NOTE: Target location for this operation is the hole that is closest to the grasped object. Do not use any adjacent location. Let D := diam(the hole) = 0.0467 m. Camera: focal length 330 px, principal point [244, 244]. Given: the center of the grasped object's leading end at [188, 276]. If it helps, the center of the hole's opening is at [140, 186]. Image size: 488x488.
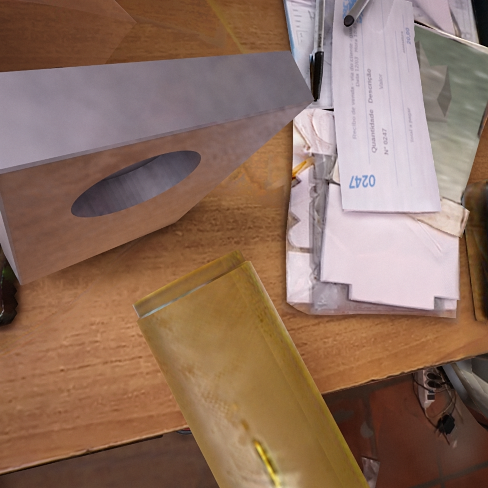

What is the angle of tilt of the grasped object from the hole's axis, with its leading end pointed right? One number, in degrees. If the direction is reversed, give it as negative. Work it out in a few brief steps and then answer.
Leading end at [188, 276]
50 mm back along its center line: [255, 407]
If it were straight, that would be at [254, 404]
The difference has a component of 0.2 px left
At about 2.98 px/mm, that's 0.2 / 2.98 = 0.1 mm
Its back end leans asin(0.1 / 50) = 0° that way
=> 0
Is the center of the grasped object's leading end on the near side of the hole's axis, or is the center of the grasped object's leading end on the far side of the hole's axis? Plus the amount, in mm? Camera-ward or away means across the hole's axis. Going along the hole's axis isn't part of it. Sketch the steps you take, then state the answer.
Leading end at [188, 276], hole at [140, 186]
Gap along the axis ≈ 35.2 mm
Pushed straight in, it lands at [140, 185]
Its miss has a component of 0.6 px to the near side
Scale that way ≈ 0.8 px/mm
Offset = 0.6 / 0.8 = 0.7 mm
=> Near side, 0.7 mm
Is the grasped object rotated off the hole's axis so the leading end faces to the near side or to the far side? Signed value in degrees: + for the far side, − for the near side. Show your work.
Leading end at [188, 276]
50 mm back along its center line: [255, 407]
If it were straight, that would be at [254, 404]
The difference has a component of 4.4 px to the near side
At about 1.34 px/mm, that's 4.4 / 1.34 = 3.3 mm
Its back end leans asin(3.3 / 50) = 4° that way, so its leading end points to the far side
=> 4
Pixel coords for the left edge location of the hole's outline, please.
[74, 215]
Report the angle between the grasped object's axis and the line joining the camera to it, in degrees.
88°
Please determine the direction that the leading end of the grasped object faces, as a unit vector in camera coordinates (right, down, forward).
[-0.47, -0.88, 0.05]
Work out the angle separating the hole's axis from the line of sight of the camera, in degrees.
75°
